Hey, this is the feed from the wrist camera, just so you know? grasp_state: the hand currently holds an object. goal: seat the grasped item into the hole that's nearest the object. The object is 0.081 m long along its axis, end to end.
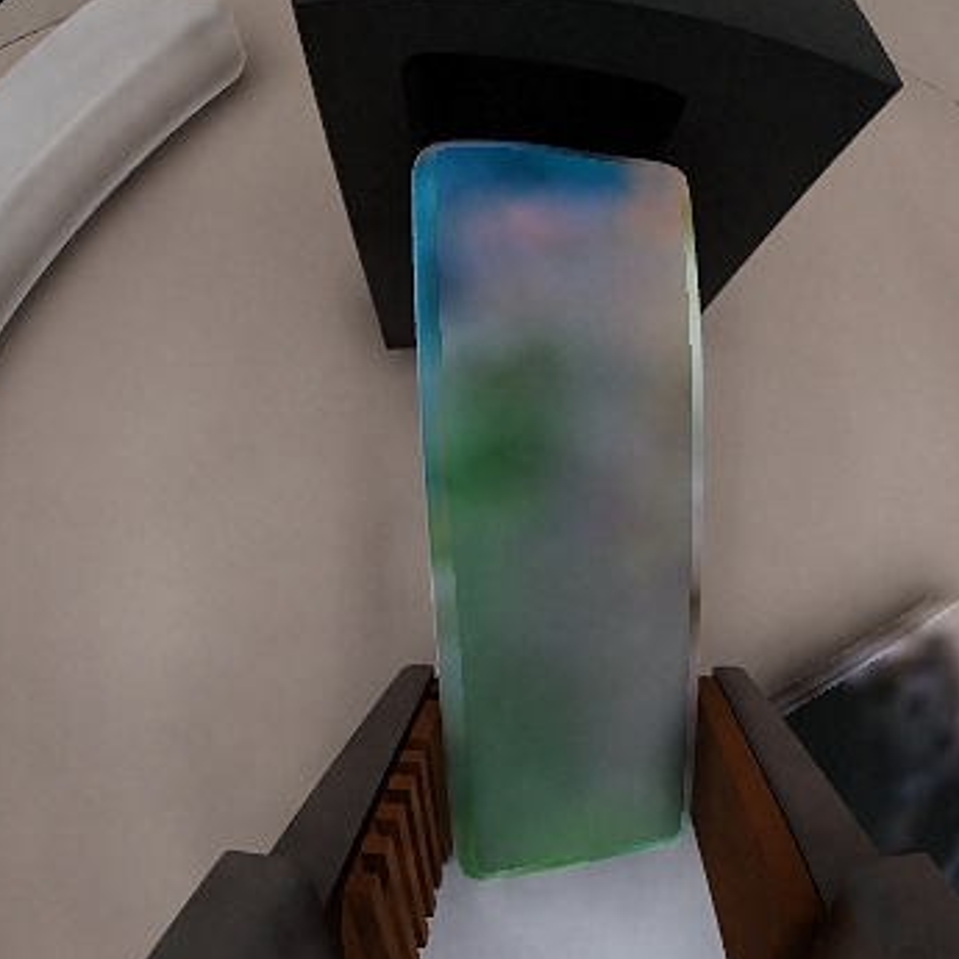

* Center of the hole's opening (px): (539, 129)
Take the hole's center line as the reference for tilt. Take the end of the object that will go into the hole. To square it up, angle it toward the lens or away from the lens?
Away from the lens
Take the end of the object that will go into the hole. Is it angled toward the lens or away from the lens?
Toward the lens
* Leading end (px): (546, 186)
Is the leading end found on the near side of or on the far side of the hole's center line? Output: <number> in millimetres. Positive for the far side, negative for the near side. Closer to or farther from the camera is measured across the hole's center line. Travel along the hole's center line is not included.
+5.0
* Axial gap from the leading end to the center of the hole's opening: 5.8 mm
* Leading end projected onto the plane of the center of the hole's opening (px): (545, 155)
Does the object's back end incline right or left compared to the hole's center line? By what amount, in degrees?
1° right
